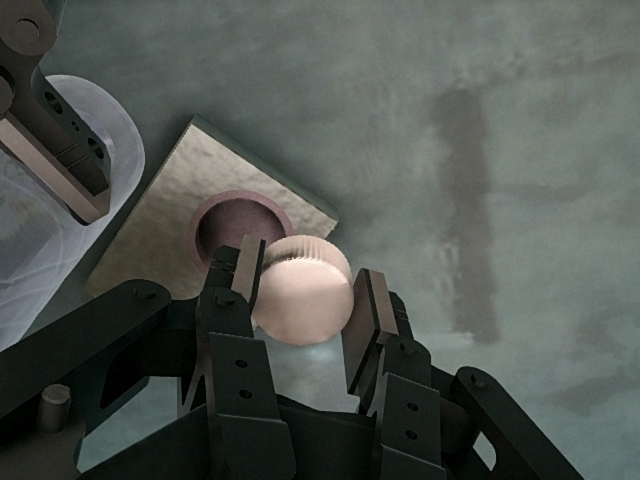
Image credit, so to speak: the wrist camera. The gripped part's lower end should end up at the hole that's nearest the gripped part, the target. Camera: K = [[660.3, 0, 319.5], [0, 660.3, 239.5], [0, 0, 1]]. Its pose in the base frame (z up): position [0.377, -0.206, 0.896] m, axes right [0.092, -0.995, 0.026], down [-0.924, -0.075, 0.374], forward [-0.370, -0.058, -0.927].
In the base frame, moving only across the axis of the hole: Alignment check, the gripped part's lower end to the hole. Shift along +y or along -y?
+y

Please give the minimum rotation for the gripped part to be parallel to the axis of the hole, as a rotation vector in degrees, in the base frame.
[0, 5, 0]

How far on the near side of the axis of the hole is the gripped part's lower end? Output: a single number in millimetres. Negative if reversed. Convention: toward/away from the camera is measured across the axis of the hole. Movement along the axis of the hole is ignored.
11.9

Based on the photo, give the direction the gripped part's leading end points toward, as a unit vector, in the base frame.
[0.09, -0.01, -1.00]

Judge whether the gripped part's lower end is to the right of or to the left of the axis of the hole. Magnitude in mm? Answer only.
right, 23.2 mm

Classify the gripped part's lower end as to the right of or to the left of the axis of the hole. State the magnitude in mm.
right, 23.2 mm

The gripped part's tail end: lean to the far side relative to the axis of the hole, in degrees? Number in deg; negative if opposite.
5

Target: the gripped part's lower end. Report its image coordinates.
[302, 277]

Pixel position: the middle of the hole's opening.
[240, 241]

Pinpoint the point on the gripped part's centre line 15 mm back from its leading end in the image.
[301, 302]

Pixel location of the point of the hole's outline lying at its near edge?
[245, 198]

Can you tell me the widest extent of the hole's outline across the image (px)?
91 px

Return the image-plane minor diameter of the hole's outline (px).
83 px

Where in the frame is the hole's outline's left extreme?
[195, 236]

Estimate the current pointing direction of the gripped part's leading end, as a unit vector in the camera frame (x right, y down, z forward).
[-0.01, -0.46, 0.89]

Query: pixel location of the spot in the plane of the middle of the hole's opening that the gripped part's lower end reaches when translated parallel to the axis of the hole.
[302, 220]

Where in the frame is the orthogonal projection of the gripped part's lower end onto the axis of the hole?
[227, 302]

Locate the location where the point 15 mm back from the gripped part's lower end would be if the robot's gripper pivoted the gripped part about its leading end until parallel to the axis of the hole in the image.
[302, 298]
